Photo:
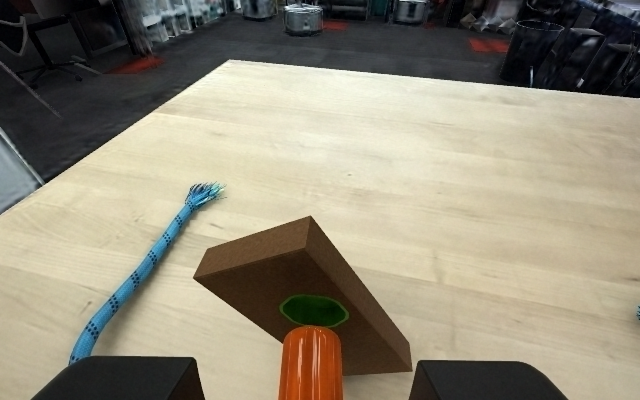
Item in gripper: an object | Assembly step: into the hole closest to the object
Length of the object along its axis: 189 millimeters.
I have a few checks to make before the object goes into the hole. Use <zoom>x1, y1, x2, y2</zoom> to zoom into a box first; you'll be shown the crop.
<zoom>240, 270, 370, 400</zoom>
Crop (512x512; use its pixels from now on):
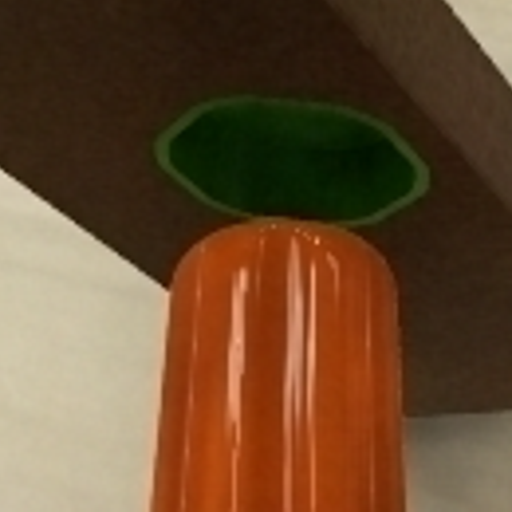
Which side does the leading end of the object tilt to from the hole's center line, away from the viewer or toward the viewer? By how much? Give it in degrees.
1 degree toward
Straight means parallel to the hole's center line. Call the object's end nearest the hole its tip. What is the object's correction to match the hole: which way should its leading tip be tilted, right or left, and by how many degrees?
Right, 6 degrees
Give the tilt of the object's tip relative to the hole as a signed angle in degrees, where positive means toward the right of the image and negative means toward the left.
-6°
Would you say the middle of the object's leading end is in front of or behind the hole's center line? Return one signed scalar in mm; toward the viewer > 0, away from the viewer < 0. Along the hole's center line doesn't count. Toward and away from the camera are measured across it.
-4
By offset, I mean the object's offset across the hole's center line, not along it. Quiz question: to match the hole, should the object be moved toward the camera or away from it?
Toward it
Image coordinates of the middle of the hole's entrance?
x=291, y=166
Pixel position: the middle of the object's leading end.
x=284, y=249
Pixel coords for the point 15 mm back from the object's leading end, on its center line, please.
x=281, y=373
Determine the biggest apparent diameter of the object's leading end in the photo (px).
187
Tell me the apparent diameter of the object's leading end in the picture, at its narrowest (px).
74
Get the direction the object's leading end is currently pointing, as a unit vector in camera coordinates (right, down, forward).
[0.01, -0.69, 0.72]
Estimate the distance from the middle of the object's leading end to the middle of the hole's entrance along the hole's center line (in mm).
10
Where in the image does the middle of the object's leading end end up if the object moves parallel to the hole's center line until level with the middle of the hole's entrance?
x=293, y=179
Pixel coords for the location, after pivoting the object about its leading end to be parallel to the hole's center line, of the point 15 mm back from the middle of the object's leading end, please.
x=270, y=371
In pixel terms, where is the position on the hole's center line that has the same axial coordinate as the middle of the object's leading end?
x=282, y=237
